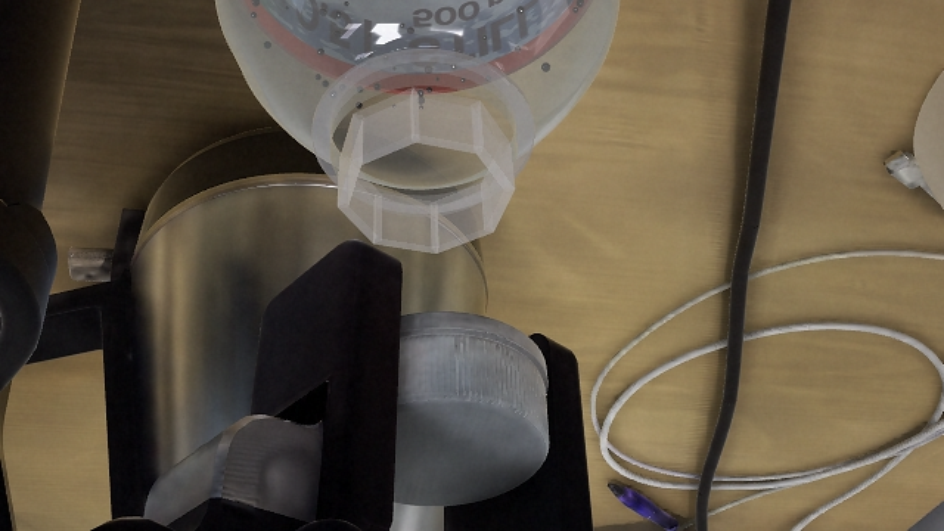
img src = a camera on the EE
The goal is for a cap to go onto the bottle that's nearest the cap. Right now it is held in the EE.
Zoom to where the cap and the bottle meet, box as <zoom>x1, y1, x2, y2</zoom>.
<zoom>90, 10, 610, 530</zoom>
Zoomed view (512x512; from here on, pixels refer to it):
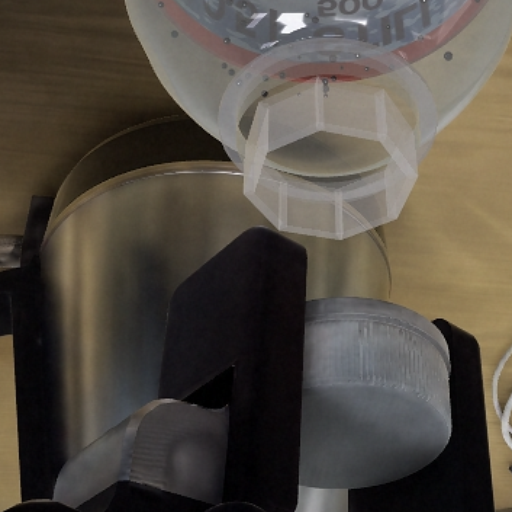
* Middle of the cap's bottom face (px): (341,360)
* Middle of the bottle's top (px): (330,185)
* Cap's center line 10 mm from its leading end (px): (343,427)
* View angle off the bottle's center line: 48 deg
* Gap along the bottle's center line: 18.7 mm
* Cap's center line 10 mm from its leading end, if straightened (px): (343,428)
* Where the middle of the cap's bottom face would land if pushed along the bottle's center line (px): (336,250)
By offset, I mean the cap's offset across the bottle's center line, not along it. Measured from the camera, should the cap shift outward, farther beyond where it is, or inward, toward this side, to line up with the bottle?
Inward
